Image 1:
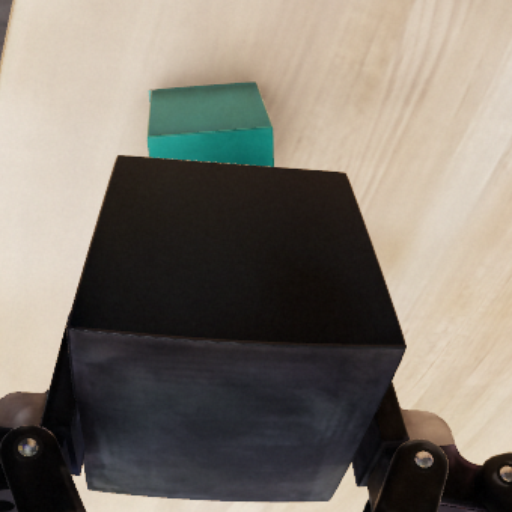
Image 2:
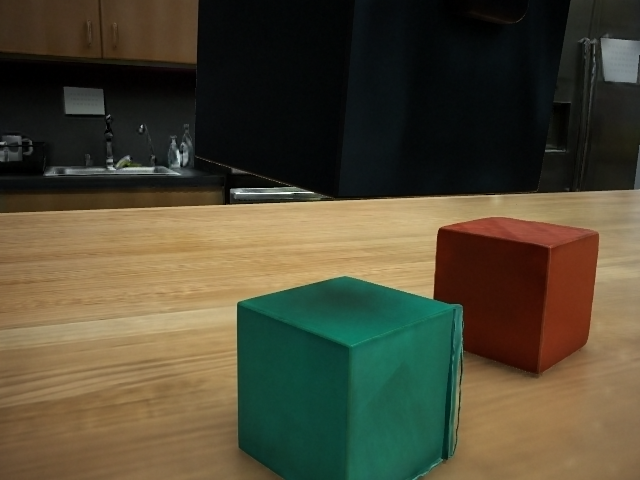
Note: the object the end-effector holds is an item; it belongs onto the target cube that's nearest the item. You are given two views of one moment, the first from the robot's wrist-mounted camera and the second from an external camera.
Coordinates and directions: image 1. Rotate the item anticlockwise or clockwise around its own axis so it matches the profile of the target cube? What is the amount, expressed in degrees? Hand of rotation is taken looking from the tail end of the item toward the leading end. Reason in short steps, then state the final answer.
Across its leading end, its midline runs from [116, 245] to [325, 260]
Matched to the target cube, that would run from [117, 257] to [327, 248]
So it's rolled about 8° clockwise
Final answer: Anticlockwise, 8°
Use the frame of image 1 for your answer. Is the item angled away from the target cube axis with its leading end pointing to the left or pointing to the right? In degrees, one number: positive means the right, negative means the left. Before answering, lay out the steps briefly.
Leading end at [221, 254]
50 mm back along its center line: [223, 380]
If it were straight, that would be at [236, 376]
The difference has a component of 14.1 px to the left
At about 4.1 px/mm, that's 14.1 / 4.1 = 3.4 mm
Its tail end leans asin(3.4 / 50) = 4° that way, so its leading end points to the right
Final answer: 4
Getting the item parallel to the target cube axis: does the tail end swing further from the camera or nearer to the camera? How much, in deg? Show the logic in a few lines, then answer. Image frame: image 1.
Leading end at [221, 254]
50 mm back along its center line: [223, 380]
If it were straight, that would be at [236, 376]
The difference has a component of 2.5 px further from the camera
At about 2.57 px/mm, that's 2.5 / 2.57 = 1.0 mm
Its tail end leans asin(1.0 / 50) = 1° that way, so its leading end points nearer to the camera
Final answer: Nearer, 1°
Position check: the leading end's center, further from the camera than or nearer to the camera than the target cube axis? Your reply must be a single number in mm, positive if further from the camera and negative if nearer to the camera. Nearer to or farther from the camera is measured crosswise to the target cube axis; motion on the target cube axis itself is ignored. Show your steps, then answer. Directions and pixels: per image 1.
Image 1: leading end at [221, 254], target cube at [214, 188]
Image 2: leading end at [358, 174], target cube at [349, 302]
Let g be the gap along the axis, d the offset away from image 1's camera, and s the offset to the right in image 1
s ≈ 0.0 mm
In image 1 it looks 20.5 mm out along the axis: 0.52 g + 0.85 d = 20.5
In image 2 it looks 34.4 mm out along the axis: 0.95 g + 0.23 d + 0.19 s = 34.4
Solving: g = 35.7 mm, d = 2.3 mm
Final answer: 2.3
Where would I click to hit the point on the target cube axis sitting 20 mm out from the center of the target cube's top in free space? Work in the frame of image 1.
[217, 219]
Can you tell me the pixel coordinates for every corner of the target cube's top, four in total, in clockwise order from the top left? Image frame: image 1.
[145, 136], [274, 126], [275, 234], [159, 244]
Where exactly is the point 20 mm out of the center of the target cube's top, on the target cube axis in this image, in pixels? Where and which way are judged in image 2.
[351, 232]
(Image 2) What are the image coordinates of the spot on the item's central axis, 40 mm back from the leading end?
[374, 16]
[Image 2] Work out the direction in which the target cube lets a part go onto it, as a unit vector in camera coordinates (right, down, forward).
[-0.02, 0.98, 0.20]
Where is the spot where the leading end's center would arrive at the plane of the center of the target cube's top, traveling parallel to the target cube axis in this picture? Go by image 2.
[354, 301]
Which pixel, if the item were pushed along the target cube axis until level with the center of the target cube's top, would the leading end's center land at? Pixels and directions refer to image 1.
[214, 194]
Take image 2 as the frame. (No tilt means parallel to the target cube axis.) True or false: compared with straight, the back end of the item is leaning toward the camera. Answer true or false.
true
